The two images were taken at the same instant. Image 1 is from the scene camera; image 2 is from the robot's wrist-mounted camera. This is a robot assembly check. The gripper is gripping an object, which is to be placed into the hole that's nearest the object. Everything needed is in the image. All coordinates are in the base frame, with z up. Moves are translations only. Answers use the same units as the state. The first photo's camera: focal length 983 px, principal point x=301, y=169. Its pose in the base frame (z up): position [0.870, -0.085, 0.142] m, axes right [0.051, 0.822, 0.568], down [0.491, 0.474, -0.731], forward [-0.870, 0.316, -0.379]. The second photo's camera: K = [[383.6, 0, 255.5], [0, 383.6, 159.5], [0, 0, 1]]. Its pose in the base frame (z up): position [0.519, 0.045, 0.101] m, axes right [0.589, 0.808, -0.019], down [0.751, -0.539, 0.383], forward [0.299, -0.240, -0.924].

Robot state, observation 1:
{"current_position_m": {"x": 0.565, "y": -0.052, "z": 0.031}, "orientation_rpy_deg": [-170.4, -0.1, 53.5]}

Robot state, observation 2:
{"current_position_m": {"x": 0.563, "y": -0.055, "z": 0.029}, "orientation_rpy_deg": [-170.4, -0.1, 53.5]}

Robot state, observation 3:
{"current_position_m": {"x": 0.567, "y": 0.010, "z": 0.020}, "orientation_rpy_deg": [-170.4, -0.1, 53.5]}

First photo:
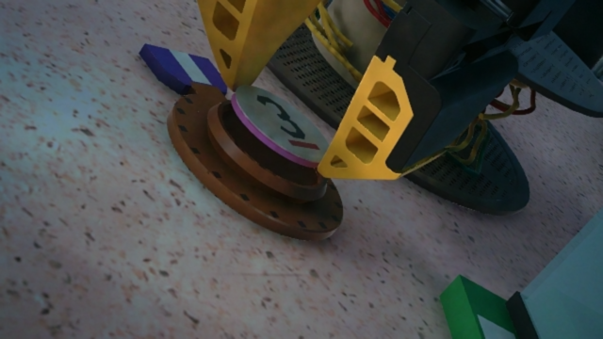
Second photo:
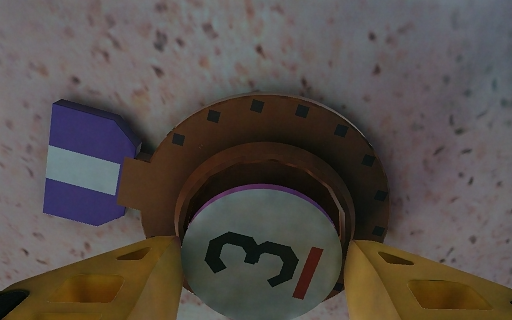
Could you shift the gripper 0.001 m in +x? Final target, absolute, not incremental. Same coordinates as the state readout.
{"x": 0.568, "y": 0.010, "z": 0.020}
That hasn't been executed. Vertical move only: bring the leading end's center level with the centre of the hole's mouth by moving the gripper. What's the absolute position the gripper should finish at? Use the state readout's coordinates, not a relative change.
{"x": 0.567, "y": 0.010, "z": 0.014}
